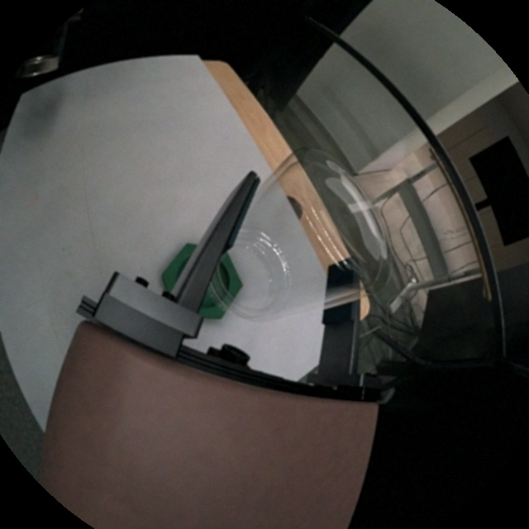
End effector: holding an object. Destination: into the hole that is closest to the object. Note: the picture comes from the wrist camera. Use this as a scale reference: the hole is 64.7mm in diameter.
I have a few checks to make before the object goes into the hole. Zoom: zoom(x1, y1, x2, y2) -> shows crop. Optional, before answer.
zoom(160, 160, 410, 410)
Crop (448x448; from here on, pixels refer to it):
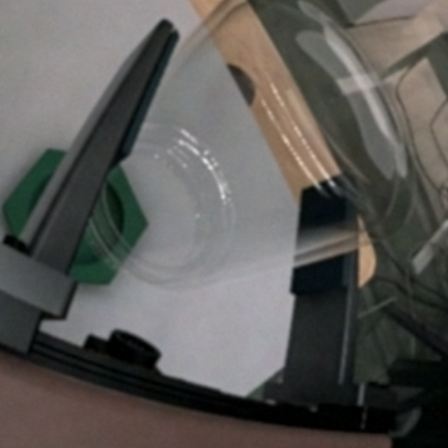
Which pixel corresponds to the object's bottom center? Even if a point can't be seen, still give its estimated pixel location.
(143, 212)
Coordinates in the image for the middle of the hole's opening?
(77, 215)
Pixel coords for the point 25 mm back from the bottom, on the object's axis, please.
(176, 193)
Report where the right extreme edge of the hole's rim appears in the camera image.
(124, 220)
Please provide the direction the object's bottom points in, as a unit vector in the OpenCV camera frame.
[-0.59, 0.35, 0.73]
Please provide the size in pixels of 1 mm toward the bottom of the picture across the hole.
1.5
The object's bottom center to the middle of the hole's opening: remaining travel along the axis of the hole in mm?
Unclear when looking along the axis: about 86 to 113 mm. A look from the side would settle it.
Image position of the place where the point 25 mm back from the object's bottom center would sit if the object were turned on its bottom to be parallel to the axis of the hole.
(164, 199)
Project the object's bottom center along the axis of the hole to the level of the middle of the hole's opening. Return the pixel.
(100, 240)
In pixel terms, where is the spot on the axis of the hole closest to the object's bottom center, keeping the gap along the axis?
(108, 174)
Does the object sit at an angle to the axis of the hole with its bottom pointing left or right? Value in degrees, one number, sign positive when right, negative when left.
-12
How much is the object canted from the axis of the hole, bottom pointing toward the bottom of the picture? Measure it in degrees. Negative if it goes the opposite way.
8
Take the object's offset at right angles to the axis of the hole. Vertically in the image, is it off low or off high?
Low
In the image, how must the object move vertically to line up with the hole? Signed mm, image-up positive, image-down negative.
+15 mm
